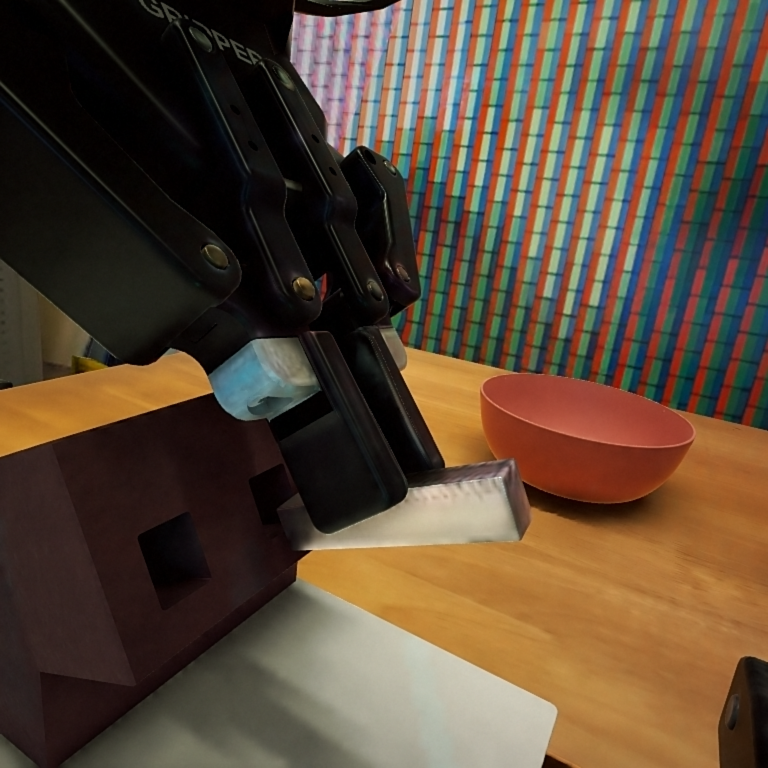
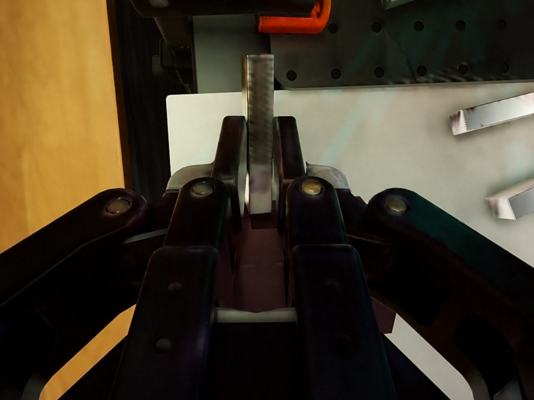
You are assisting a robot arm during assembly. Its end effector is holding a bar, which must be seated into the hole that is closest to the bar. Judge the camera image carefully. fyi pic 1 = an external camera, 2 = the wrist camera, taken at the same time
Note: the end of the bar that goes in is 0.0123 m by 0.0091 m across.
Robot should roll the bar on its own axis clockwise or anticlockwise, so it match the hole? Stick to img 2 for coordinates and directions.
clockwise
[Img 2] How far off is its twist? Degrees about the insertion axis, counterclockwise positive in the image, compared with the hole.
+5.3
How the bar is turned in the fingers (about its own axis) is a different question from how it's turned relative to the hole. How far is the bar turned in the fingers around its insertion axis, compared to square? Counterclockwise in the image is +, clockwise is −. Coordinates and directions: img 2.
11.4°
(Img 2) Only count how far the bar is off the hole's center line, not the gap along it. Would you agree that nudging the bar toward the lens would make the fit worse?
No
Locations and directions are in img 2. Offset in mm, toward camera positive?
-6 mm
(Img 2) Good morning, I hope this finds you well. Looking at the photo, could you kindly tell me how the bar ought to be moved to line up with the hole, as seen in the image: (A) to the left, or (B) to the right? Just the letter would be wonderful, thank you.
B
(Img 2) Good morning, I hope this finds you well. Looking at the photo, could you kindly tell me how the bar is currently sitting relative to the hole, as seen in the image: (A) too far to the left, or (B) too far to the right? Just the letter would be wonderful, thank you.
A
